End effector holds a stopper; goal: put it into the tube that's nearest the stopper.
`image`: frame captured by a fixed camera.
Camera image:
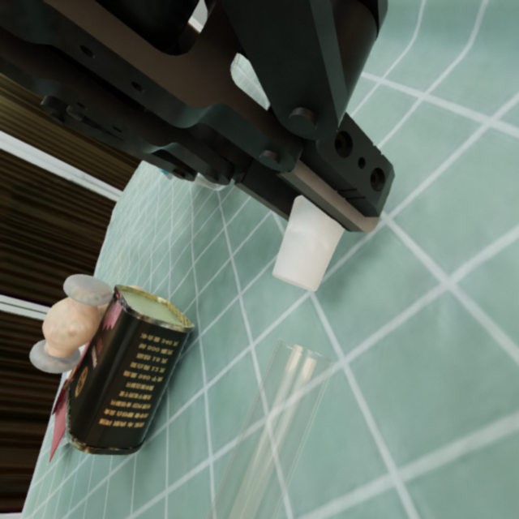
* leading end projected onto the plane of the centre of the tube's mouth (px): (272, 336)
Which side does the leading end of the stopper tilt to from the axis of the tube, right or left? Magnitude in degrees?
right, 1°
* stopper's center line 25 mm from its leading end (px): (319, 215)
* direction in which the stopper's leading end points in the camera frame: [-0.37, 0.92, -0.10]
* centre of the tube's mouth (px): (306, 350)
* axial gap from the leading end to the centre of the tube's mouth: 18.7 mm
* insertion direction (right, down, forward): [-0.38, 0.92, -0.10]
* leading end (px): (293, 283)
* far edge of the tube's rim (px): (305, 346)
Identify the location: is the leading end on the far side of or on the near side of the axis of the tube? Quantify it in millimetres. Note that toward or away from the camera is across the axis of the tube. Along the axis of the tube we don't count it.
Can't tell exactly from this view: somewhere between 10.0 mm to the near side and 1.0 mm to the far side. A closer look or another angle would help.
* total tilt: 1°
